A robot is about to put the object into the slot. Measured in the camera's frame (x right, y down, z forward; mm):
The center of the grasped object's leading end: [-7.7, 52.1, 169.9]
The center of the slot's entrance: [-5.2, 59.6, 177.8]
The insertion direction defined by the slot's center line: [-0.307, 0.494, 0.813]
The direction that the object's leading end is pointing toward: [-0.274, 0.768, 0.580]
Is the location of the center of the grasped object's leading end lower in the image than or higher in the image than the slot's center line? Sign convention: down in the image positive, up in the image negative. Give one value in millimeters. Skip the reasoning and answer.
-2.3

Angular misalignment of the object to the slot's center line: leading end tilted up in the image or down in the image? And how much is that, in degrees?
Down, 21°

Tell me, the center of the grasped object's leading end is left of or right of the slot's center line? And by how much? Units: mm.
Left, 5.7 mm

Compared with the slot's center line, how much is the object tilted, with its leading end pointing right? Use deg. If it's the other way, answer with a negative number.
1
